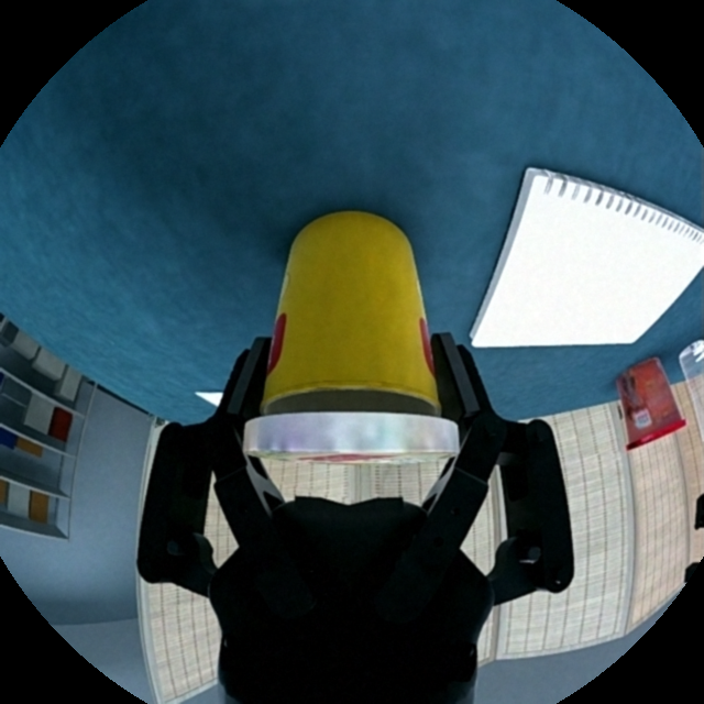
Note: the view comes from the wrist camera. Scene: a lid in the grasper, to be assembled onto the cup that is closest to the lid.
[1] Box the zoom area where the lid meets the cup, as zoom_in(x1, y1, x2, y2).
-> zoom_in(120, 210, 550, 640)
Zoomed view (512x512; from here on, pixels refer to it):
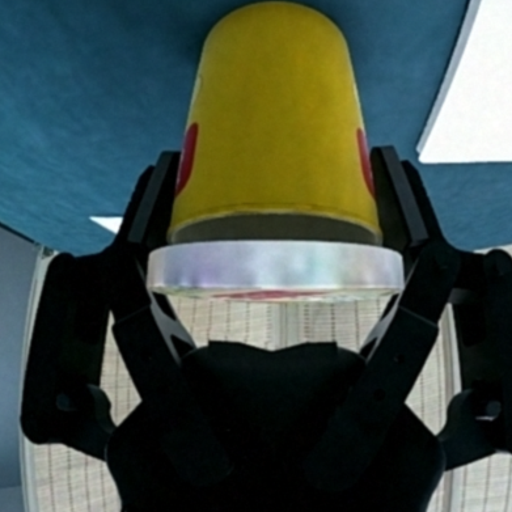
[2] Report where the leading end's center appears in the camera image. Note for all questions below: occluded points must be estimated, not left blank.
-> (275, 267)
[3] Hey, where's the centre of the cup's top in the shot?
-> (274, 252)
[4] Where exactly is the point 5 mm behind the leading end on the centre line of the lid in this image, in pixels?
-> (275, 284)
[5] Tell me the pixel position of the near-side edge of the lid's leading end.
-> (275, 240)
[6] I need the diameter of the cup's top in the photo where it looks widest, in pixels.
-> 216 px
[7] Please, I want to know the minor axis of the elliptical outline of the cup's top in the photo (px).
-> 62 px
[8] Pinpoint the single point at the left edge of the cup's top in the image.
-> (170, 249)
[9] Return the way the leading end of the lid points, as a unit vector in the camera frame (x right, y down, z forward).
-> [0.01, -0.90, 0.43]
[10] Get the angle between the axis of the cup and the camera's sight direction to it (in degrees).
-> 74 degrees
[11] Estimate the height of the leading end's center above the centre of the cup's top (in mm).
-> 6.7 mm
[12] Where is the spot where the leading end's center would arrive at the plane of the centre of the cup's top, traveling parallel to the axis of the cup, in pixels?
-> (275, 245)
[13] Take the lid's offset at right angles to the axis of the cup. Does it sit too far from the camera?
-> No.
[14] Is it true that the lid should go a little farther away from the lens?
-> Yes
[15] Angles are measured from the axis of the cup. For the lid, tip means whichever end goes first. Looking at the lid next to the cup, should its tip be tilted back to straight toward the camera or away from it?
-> Its tip should be tilted back away from the camera.
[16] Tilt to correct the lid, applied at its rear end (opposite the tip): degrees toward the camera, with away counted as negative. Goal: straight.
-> 5°
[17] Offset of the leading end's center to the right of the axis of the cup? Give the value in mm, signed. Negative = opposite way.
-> 0.3
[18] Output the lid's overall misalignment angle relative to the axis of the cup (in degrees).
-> 5 degrees
